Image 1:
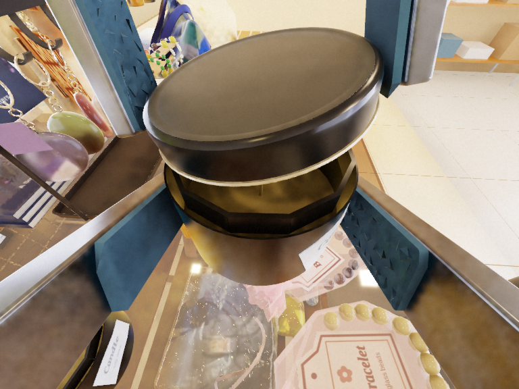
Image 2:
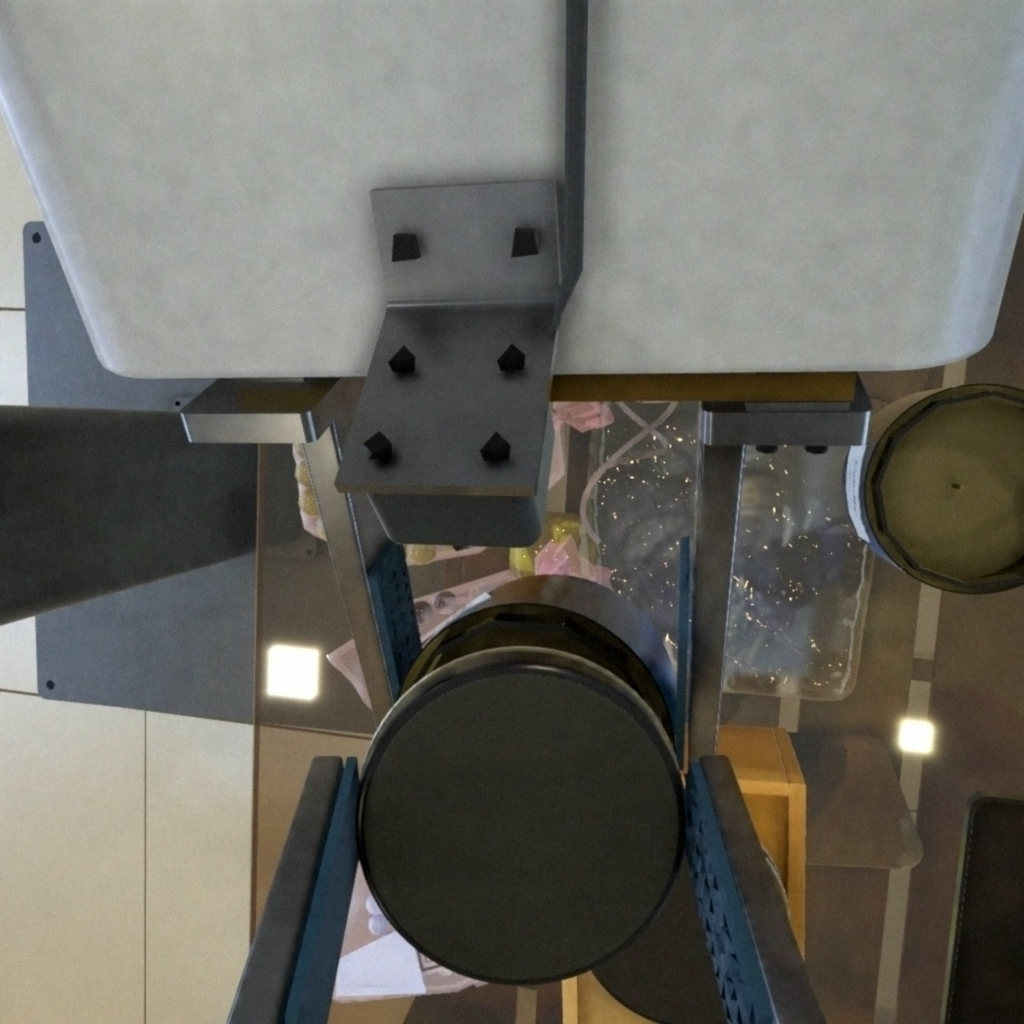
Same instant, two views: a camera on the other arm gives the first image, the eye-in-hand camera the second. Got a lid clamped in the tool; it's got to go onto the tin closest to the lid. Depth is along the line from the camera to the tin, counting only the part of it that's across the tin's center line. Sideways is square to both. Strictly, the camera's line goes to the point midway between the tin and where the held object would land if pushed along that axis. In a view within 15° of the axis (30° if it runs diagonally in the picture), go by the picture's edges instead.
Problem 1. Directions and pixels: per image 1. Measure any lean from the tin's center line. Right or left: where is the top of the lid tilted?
left
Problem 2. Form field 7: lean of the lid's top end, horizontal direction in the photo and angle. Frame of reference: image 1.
Left, 12°
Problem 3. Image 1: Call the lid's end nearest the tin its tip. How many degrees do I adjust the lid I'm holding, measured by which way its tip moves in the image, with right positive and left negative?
-12°
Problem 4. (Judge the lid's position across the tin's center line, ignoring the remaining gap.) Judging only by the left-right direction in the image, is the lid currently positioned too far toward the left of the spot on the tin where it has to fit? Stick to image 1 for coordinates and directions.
Yes
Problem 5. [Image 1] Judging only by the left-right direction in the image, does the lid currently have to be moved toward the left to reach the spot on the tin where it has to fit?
No
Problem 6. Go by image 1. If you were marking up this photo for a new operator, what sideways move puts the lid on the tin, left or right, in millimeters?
Right, 0.6 mm
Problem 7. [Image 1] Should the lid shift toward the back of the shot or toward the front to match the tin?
Toward the front
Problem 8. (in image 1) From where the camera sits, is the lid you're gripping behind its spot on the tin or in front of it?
Behind
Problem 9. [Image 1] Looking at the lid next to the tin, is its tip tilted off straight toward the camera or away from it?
Its tip is tilted off away from the camera.
